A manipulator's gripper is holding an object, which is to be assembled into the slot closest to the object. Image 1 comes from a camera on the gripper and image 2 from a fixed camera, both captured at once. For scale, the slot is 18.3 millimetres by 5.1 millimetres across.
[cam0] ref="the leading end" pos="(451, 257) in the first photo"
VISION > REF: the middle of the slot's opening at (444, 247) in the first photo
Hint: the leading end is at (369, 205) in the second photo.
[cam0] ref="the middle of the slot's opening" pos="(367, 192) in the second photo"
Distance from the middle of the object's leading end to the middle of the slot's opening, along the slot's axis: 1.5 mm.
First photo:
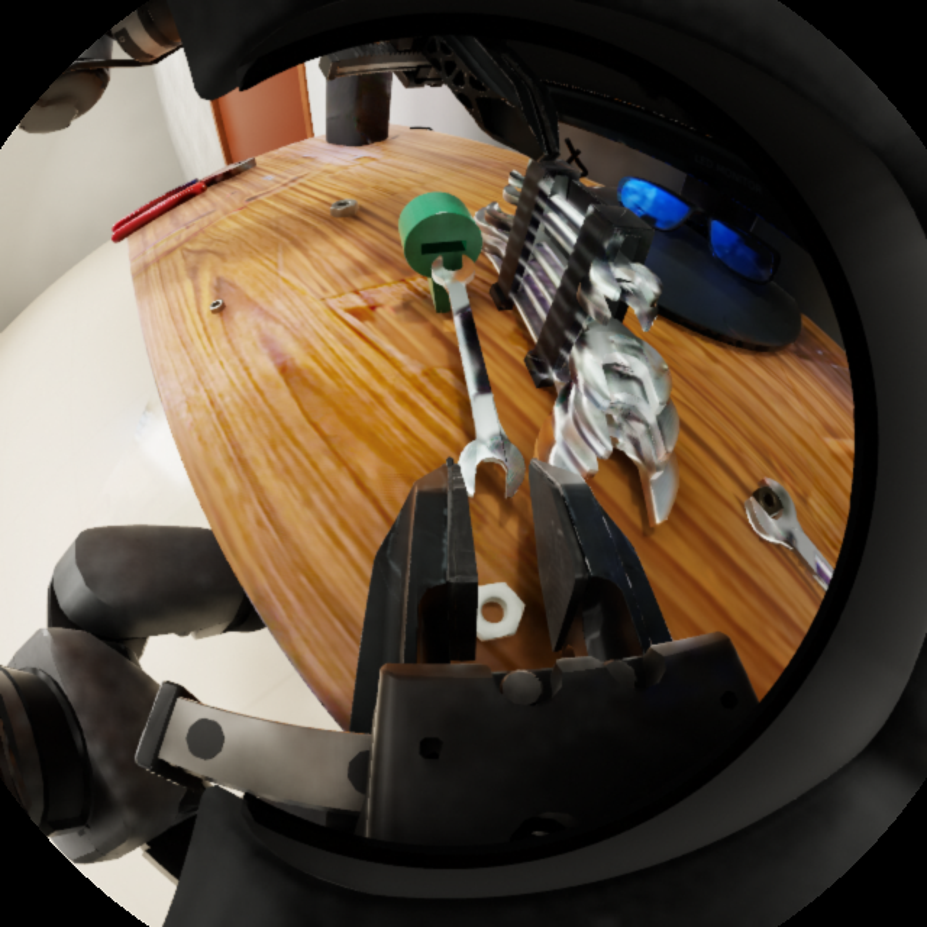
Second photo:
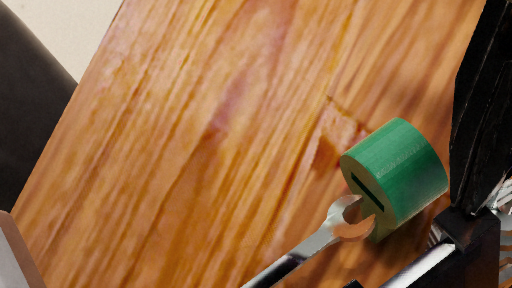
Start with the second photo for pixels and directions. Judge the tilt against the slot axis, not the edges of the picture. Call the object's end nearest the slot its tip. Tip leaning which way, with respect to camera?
Toward the camera.
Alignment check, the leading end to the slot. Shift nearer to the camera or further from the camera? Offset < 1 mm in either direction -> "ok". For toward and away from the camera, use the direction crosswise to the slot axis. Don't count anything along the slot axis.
Nearer
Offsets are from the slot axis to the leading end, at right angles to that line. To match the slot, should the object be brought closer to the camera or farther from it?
Closer
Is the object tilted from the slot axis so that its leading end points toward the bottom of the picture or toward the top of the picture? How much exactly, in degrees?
0°
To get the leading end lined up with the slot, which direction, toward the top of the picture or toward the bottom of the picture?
Up
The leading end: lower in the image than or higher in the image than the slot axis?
Lower
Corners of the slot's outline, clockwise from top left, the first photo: (421, 244), (466, 240), (466, 250), (421, 254)
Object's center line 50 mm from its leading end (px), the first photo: (470, 352)
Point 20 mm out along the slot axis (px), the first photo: (454, 272)
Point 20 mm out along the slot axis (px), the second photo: (323, 224)
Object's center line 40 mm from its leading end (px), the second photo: (278, 272)
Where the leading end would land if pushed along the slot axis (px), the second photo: (372, 203)
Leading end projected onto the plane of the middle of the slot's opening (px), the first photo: (450, 256)
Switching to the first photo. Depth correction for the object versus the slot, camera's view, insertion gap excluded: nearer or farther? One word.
nearer
